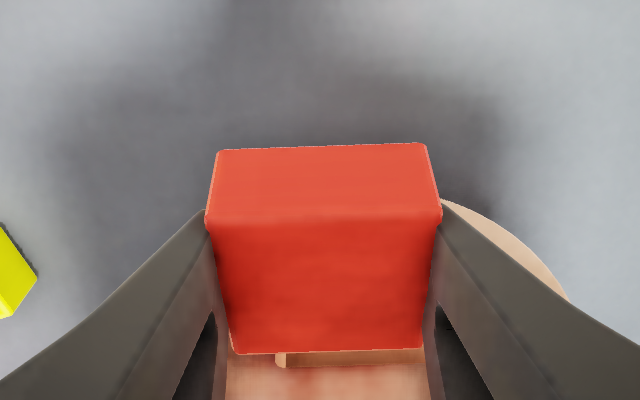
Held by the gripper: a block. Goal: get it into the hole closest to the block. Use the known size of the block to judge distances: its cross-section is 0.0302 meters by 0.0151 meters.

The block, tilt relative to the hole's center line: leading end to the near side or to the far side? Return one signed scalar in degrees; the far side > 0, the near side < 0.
-1

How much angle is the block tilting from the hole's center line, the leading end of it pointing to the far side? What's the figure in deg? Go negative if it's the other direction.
-1

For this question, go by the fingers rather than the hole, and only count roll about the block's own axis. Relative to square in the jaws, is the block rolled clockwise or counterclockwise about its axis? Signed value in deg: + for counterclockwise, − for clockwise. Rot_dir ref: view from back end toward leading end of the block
-1

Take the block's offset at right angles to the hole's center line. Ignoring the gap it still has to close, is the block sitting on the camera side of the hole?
Yes

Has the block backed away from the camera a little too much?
No

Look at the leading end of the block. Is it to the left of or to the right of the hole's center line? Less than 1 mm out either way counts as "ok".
left

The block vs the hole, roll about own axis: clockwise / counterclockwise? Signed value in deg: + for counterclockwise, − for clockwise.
0

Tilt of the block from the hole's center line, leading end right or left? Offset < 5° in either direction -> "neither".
neither
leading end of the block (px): (327, 316)
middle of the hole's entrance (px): (369, 320)
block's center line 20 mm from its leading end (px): (324, 230)
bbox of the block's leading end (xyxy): [232, 279, 424, 358]
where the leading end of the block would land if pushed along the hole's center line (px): (328, 335)
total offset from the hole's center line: 7.8 mm
